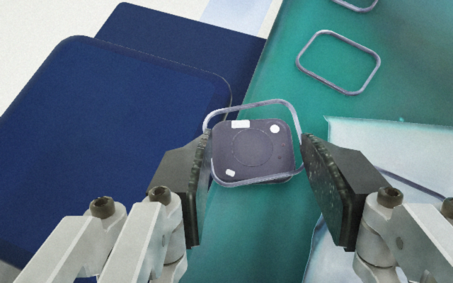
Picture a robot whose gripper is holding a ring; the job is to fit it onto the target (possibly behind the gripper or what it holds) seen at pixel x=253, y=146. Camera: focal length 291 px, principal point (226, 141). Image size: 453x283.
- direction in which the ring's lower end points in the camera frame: [0.03, 0.30, 0.95]
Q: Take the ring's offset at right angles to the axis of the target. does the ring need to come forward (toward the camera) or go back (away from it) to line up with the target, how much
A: back, 3.1 mm
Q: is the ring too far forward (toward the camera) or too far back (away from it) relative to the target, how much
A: too far forward, 3.1 mm
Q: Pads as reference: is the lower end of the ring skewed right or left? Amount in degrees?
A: Hard to tell from this view: somewhere between 38.0° left and 6.0° right. A closer look or another angle would help.
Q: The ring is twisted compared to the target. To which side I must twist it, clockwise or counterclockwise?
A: Clockwise
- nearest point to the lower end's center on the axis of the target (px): (254, 135)
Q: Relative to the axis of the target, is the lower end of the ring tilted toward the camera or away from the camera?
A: away
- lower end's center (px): (254, 142)
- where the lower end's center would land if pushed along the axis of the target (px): (252, 152)
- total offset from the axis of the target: 3.1 mm
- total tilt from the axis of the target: 6.6°
